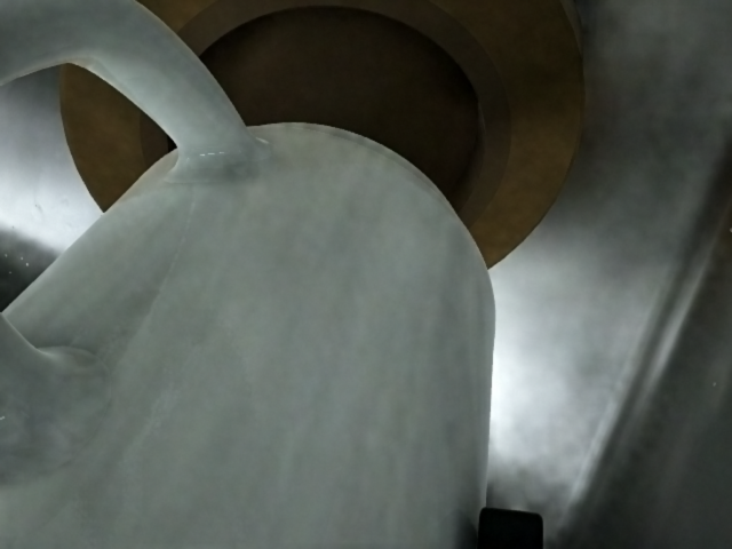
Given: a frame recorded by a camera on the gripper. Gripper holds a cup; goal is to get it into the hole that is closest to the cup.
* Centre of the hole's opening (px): (329, 161)
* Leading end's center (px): (321, 259)
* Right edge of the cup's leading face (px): (471, 286)
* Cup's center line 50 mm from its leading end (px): (233, 457)
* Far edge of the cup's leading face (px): (317, 358)
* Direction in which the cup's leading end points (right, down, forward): [0.22, -0.63, 0.74]
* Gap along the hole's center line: 28.2 mm
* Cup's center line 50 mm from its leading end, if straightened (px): (318, 482)
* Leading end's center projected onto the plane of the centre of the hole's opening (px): (322, 177)
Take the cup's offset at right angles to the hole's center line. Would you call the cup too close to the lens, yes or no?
No
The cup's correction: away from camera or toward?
Toward the camera.
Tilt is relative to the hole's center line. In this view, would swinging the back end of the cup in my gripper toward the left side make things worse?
Yes
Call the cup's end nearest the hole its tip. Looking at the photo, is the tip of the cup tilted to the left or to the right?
To the right.
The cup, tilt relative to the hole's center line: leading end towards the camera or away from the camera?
Away
